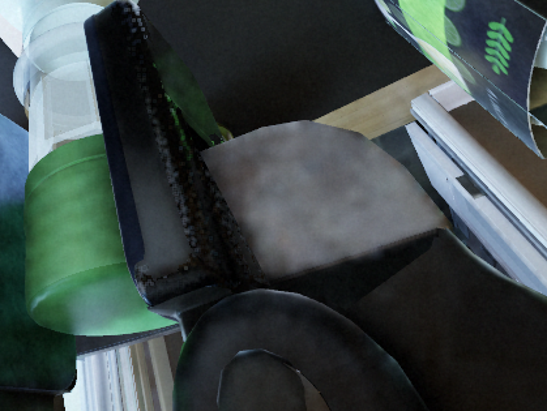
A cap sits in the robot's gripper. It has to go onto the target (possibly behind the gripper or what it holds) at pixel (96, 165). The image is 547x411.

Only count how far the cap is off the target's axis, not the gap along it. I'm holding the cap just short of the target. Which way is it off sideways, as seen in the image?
Right.

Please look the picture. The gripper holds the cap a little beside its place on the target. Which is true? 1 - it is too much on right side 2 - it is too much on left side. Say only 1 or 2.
1

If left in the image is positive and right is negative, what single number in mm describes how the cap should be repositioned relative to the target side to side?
+1.6 mm

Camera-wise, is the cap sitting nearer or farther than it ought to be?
farther
